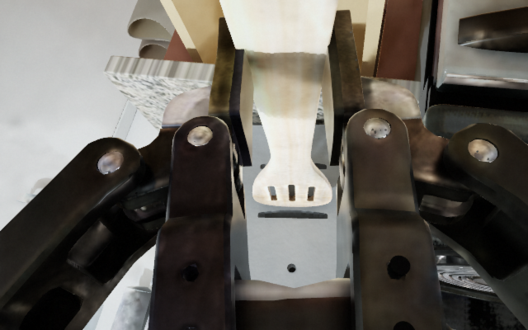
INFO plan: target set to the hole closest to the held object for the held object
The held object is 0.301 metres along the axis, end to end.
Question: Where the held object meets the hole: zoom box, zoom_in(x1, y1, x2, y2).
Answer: zoom_in(180, 10, 410, 240)
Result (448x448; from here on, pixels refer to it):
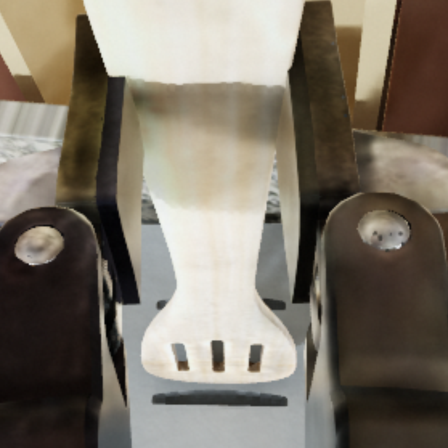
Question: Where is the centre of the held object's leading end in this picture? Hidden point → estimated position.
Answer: (219, 379)
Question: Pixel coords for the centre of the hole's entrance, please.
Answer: (219, 397)
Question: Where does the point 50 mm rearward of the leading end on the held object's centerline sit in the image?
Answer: (218, 353)
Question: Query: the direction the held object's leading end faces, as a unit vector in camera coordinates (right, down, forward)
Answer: [0.08, 0.29, 0.95]
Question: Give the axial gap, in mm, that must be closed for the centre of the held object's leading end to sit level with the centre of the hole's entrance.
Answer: Can't tell exactly from nearly end-on: probably 0 to 20 mm. A side view would help.
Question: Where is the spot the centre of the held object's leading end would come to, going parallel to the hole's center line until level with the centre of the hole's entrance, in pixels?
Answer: (219, 380)
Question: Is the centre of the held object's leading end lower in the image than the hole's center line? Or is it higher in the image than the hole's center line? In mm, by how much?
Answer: Higher, 7.5 mm
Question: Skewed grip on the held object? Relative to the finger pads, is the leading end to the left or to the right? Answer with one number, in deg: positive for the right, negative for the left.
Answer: 0
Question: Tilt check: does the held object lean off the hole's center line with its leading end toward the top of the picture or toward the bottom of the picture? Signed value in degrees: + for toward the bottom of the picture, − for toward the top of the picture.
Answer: -5
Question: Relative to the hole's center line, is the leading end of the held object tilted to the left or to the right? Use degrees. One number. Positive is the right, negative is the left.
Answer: -1
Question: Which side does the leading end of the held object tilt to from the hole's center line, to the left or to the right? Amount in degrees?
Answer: Left, 1°
